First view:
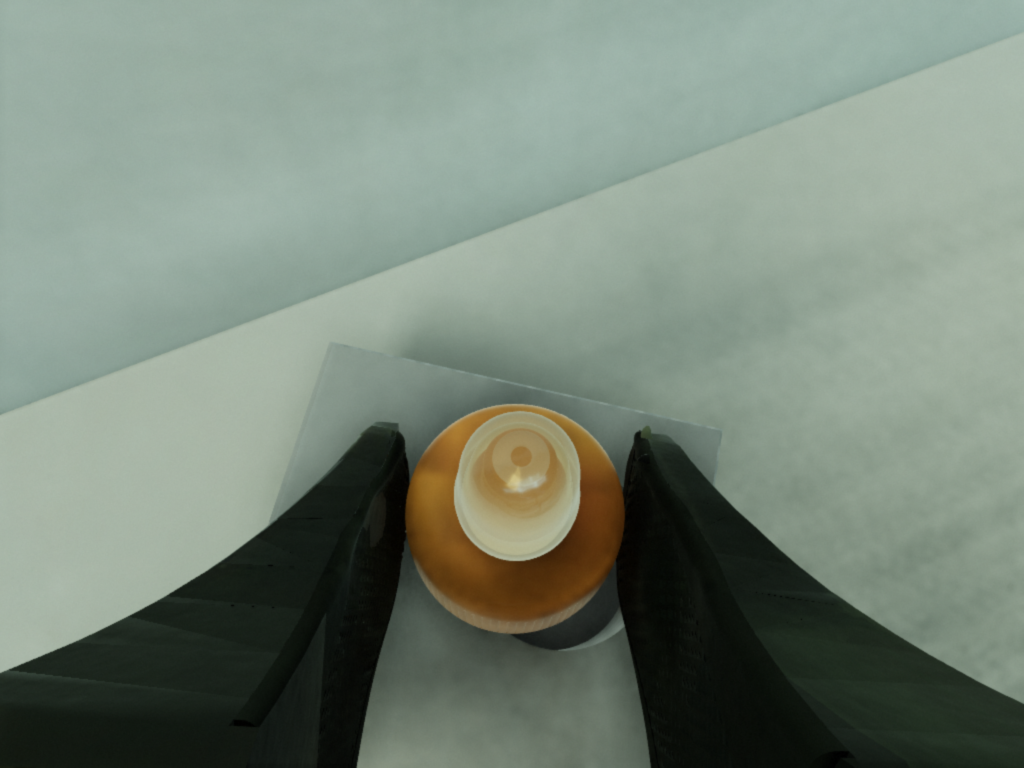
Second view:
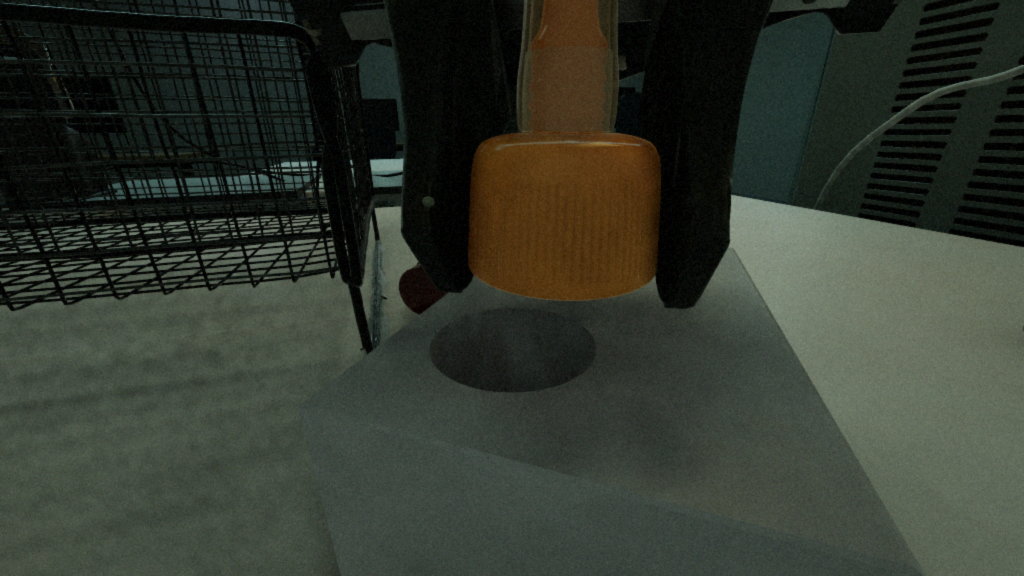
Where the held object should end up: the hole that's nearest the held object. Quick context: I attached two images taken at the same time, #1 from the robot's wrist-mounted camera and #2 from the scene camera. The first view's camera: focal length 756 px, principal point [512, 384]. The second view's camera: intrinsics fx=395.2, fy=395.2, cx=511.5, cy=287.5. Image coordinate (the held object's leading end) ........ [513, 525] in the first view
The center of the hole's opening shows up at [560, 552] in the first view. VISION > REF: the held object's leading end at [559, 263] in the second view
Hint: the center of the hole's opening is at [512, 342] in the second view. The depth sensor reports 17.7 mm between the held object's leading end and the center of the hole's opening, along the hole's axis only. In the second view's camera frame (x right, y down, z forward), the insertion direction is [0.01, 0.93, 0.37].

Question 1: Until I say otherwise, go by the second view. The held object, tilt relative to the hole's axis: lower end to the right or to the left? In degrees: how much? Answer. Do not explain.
left, 1 degree

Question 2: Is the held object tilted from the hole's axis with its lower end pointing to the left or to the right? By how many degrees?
left, 1 degree

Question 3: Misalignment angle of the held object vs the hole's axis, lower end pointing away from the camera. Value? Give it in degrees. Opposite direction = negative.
1

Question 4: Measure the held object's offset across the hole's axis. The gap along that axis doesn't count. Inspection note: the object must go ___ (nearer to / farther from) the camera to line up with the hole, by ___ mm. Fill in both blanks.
Farther from, 3 mm

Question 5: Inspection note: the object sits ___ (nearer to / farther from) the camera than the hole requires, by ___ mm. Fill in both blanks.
Nearer to, 3 mm

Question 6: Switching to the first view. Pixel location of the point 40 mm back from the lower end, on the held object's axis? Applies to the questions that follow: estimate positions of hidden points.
[516, 460]

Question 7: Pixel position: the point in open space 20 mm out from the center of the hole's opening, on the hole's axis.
[571, 536]

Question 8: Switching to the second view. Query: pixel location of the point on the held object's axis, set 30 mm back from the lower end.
[569, 74]

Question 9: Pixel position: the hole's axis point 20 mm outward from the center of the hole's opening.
[511, 246]

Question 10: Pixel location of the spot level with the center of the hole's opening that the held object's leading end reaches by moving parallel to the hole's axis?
[556, 349]

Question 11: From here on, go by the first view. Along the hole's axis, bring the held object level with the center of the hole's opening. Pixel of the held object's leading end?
[511, 540]
